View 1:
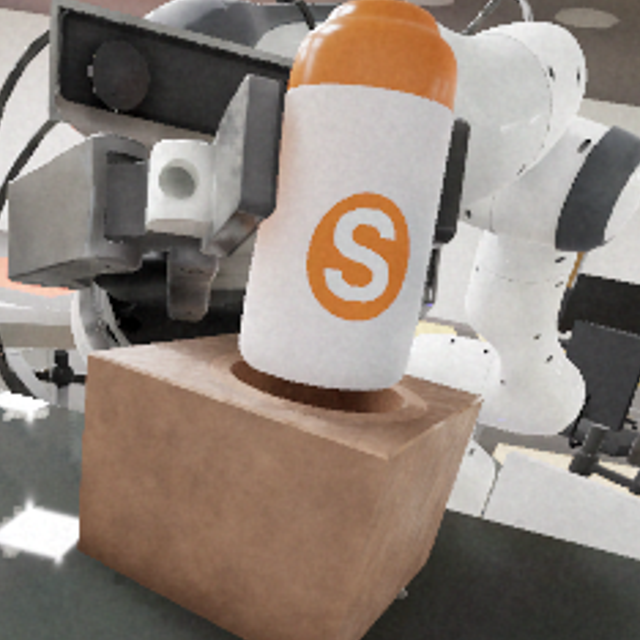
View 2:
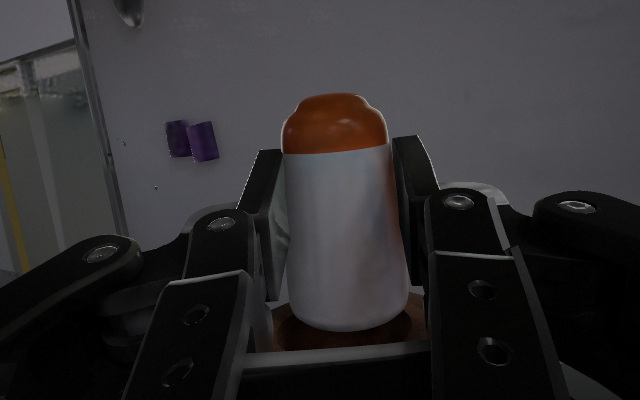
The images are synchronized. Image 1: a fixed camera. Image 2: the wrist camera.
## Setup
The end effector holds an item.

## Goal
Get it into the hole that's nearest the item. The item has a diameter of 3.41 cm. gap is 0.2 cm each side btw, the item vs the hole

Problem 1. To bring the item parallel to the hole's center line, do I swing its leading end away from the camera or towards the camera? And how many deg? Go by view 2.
Towards, 2.8°
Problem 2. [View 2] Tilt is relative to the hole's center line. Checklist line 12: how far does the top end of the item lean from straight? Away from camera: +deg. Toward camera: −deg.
-2.8°
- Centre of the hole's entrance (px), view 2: [343, 325]
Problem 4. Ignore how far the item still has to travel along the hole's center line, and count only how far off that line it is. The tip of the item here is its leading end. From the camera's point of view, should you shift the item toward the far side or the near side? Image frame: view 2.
The near side
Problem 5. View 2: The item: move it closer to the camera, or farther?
Closer
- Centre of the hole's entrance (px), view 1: [317, 383]
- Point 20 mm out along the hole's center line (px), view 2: [335, 257]
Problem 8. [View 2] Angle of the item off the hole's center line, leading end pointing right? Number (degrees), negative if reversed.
-1.0
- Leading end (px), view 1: [318, 372]
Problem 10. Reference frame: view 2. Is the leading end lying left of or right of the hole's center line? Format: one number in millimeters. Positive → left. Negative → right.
-2.3
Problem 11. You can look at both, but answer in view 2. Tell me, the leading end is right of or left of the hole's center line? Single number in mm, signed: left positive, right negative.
-2.3
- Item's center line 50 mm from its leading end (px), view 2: [333, 133]
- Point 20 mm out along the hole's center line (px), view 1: [339, 285]
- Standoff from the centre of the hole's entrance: 3.3 mm
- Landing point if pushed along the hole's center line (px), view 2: [350, 317]
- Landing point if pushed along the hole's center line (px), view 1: [315, 388]
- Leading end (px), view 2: [349, 307]
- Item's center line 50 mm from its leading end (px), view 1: [372, 82]
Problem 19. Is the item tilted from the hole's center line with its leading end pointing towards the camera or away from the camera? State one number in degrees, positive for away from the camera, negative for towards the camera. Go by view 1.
-2.1
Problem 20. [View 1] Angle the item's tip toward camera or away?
away
